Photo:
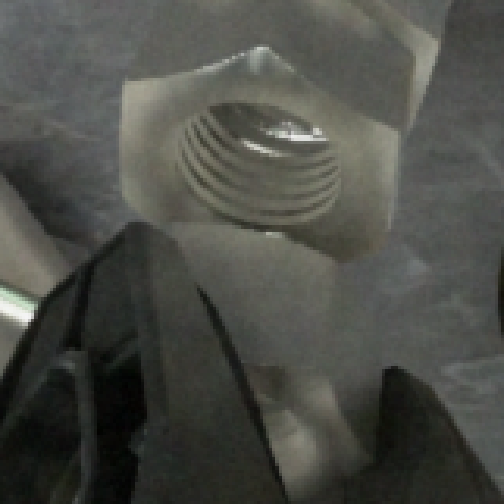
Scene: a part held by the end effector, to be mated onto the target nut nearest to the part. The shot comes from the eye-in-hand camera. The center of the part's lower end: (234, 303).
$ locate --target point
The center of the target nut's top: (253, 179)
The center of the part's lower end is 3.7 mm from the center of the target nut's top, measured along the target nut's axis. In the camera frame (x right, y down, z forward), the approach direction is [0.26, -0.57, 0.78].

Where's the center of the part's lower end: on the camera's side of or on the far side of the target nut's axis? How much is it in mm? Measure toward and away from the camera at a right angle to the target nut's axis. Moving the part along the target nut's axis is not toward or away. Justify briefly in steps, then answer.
Leading end at (234, 303), target nut at (253, 179)
Gap along the axis ≈ 3.7 mm
Pushed straight on, it lands at (242, 272)
Its miss has a component of 92.8 px away from the camera
Scale that way ≈ 8.12 px/mm
Offset = 92.8 / 8.12 = 11.4 mm
=> Far side, 11.4 mm

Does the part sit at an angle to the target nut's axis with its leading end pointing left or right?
Left

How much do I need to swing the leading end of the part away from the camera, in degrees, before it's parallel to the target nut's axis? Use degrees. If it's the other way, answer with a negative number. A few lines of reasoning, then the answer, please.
Leading end at (234, 303)
10 mm back along its center line: (216, 404)
If it were straight, that would be at (209, 391)
The difference has a component of 11.7 px away from the camera
At about 7.78 px/mm, that's 11.7 / 7.78 = 1.5 mm
Its rear end leans asin(1.5 / 10) = 9° that way, so its leading end points towards the camera
=> 9

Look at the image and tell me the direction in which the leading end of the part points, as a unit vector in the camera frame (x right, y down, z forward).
[0.19, -0.70, 0.69]

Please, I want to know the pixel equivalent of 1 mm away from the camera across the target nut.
8.5

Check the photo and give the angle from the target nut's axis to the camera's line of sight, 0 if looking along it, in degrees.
44°
